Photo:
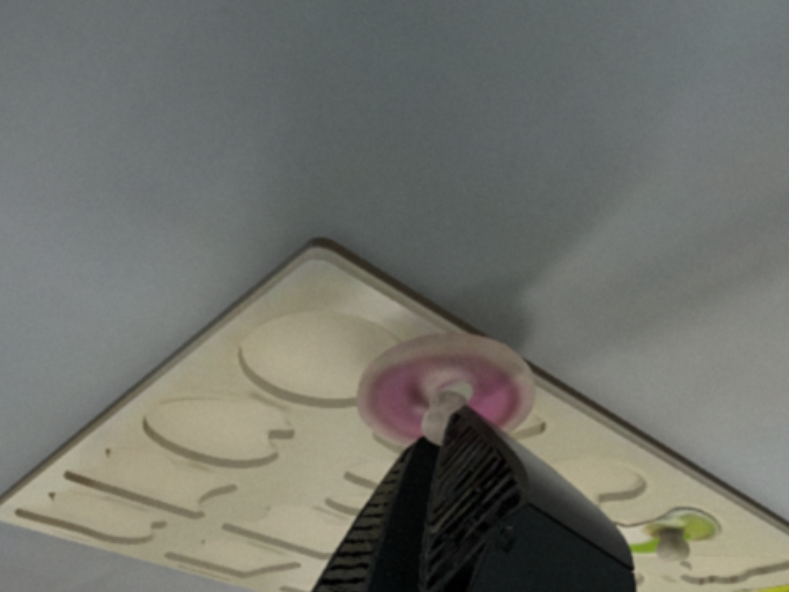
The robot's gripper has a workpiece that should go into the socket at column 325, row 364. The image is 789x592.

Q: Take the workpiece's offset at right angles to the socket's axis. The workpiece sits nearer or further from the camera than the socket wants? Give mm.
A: Nearer, 6.2 mm.
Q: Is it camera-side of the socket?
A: Yes.
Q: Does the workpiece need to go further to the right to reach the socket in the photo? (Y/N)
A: N
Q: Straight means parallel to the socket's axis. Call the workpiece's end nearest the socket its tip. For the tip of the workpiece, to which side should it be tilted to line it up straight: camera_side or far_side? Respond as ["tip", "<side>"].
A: ["tip", "camera_side"]
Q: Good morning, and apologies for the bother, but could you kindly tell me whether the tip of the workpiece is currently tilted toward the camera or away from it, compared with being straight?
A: Away
